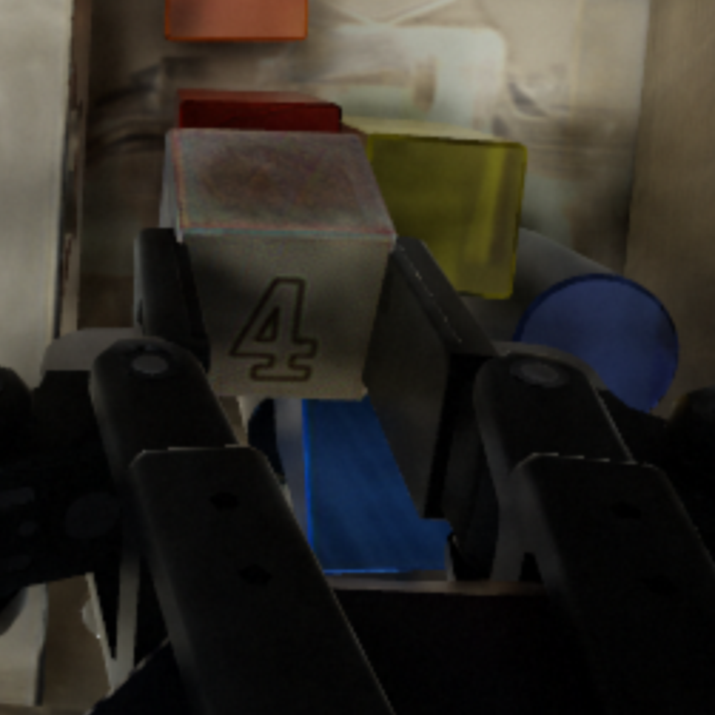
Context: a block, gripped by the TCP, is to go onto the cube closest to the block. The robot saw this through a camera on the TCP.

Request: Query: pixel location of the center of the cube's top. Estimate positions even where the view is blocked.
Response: (257, 182)
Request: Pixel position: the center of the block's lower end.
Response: (252, 209)
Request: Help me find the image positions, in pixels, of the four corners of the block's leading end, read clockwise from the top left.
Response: (166, 125), (360, 131), (332, 286), (154, 281)
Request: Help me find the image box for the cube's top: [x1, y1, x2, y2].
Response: [173, 99, 343, 264]
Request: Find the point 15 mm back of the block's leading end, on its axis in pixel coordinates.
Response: (265, 265)
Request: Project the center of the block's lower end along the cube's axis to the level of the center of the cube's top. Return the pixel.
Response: (241, 189)
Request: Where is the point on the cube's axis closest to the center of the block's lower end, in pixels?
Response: (271, 201)
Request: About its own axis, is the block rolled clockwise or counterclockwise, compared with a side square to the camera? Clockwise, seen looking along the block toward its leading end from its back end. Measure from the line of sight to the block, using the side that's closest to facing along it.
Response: clockwise
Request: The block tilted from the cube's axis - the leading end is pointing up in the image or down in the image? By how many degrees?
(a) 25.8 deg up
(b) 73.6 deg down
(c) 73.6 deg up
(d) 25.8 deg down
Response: a
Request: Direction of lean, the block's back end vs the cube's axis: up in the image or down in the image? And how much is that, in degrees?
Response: 25.8 deg down
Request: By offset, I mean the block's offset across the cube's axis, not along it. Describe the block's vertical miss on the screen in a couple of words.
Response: Too far down
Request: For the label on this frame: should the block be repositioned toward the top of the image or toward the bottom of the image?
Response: Top
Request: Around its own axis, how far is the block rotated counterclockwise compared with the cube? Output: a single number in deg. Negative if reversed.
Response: -1.4
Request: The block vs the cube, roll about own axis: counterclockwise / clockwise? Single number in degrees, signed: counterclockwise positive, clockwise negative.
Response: -1.4
